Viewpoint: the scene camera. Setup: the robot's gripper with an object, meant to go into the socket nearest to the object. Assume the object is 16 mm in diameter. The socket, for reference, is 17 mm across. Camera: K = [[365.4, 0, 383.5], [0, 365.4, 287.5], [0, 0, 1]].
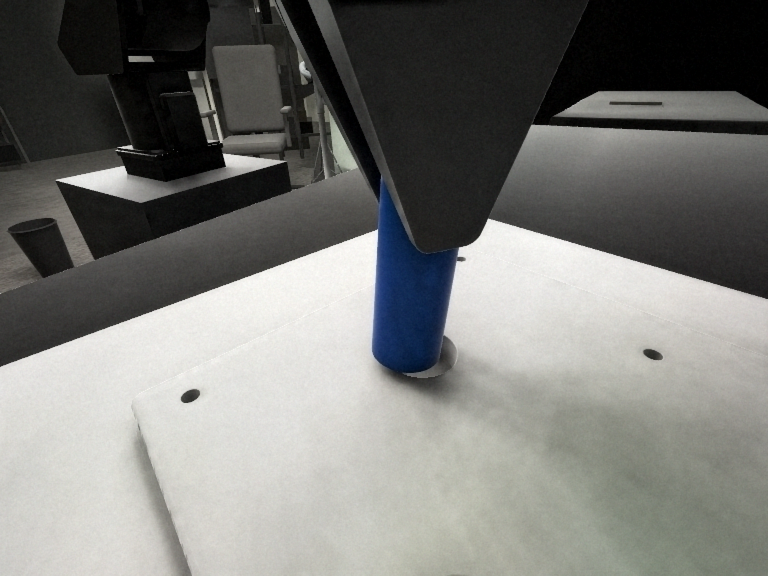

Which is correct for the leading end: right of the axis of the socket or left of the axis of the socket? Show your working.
Leading end at [405, 350], socket at [420, 350]
Gap along the axis ≈ 1.1 mm
Pushed straight in, it lands at [405, 354]
Its miss has a component of 14.9 px left
Scale that way ≈ 4.23 px/mm
Offset = 14.9 / 4.23 = 3.5 mm
Answer: left

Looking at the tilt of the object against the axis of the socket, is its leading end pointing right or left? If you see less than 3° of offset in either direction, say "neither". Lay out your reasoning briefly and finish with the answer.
Leading end at [405, 350]
20 mm back along its center line: [414, 275]
If it were straight, that would be at [405, 276]
The difference has a component of 8.8 px right
At about 4.85 px/mm, that's 8.8 / 4.85 = 1.8 mm
Its rear end leans asin(1.8 / 20) = 5° that way, so its leading end points left
Answer: left

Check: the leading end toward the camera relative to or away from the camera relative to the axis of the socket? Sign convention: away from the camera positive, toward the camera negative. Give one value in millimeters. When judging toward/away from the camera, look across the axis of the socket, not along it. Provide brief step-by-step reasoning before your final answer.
Leading end at [405, 350], socket at [420, 350]
Gap along the axis ≈ 1.1 mm
Pushed straight in, it lands at [405, 354]
Its miss has a component of 3.6 px toward the camera
Scale that way ≈ 2.82 px/mm
Offset = 3.6 / 2.82 = 1.3 mm
Answer: -1.3
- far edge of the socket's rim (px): [420, 328]
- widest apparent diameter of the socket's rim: 73 px
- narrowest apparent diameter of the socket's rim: 48 px
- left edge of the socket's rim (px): [384, 350]
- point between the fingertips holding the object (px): [415, 224]
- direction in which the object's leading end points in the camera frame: [-0.06, 0.86, 0.50]
